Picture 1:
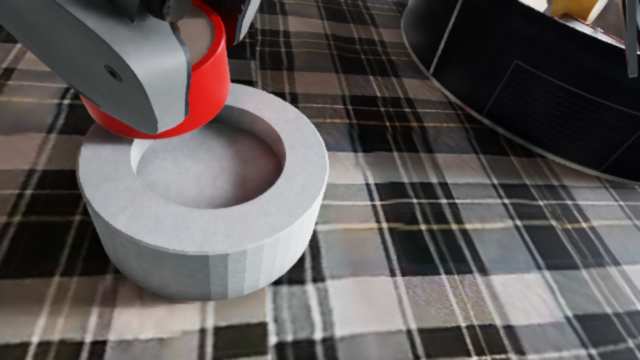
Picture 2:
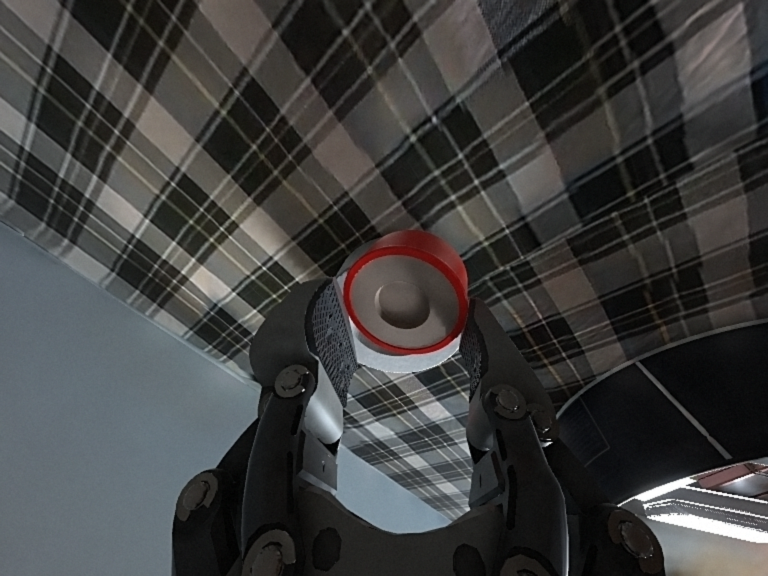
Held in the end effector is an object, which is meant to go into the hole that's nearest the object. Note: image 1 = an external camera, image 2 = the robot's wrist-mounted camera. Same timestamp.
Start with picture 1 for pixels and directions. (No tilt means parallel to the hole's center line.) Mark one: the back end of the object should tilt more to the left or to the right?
right
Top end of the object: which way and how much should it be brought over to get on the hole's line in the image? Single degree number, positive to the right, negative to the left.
7°
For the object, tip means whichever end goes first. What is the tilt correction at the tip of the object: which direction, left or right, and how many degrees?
Left, 7°
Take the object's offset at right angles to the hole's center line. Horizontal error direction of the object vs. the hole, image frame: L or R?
L
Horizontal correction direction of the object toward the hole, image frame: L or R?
R
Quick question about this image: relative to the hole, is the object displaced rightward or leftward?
It's displaced leftward.
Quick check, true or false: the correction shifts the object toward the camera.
True
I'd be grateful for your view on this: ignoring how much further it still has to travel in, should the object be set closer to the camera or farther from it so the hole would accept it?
closer
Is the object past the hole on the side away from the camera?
Yes
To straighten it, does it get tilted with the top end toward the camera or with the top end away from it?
Top away
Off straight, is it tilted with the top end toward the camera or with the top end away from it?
Top toward
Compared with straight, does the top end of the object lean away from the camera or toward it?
toward
